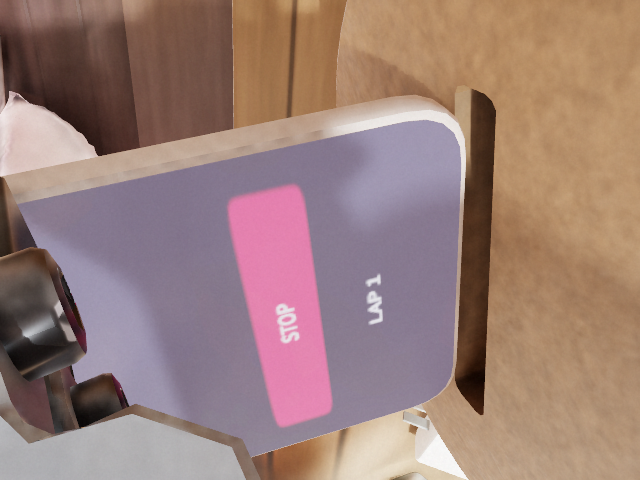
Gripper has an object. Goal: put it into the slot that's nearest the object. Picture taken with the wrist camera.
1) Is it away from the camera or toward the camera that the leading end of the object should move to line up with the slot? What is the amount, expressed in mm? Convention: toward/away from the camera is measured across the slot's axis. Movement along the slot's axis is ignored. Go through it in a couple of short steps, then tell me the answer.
Leading end at [455, 262], slot at [471, 275]
Gap along the axis ≈ 0.7 mm
Pushed straight in, it lands at [458, 261]
Its miss has a component of 6.1 px away from the camera
Scale that way ≈ 2.18 px/mm
Offset = 6.1 / 2.18 = 2.8 mm
=> Toward, 2.8 mm

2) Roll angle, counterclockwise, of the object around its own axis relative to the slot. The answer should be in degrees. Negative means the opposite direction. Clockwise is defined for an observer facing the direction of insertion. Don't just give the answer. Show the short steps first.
Across its leading end, its midline runs from [451, 366] to [461, 120]
Matched to the slot, that would run from [453, 368] to [459, 119]
So it's rolled about 1° clockwise
=> -1

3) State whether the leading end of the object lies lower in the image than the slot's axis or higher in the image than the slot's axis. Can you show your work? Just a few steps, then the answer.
Leading end at [455, 262], slot at [471, 275]
Gap along the axis ≈ 0.7 mm
Pushed straight in, it lands at [458, 261]
Its miss has a component of 17.4 px up in the image
Scale that way ≈ 4.79 px/mm
Offset = 17.4 / 4.79 = 3.6 mm
=> Higher

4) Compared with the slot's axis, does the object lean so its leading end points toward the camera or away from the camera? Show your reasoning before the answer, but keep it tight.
If it were straight, the object would be seen about 64° from end-on
It's seen about 67° from end-on
Its tail end leans 67 - 64 = 3° away from the camera, so its leading end points toward the camera
=> Toward

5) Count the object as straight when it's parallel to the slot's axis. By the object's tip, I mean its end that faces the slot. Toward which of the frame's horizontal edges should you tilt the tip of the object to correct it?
Toward the top edge

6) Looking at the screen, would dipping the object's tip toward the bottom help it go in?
No
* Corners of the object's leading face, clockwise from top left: [450, 113], [473, 128], [459, 378], [443, 354]
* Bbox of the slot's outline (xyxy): [454, 81, 496, 420]
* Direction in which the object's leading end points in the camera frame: [0.96, -0.23, 0.17]
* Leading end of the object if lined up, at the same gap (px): [467, 276]
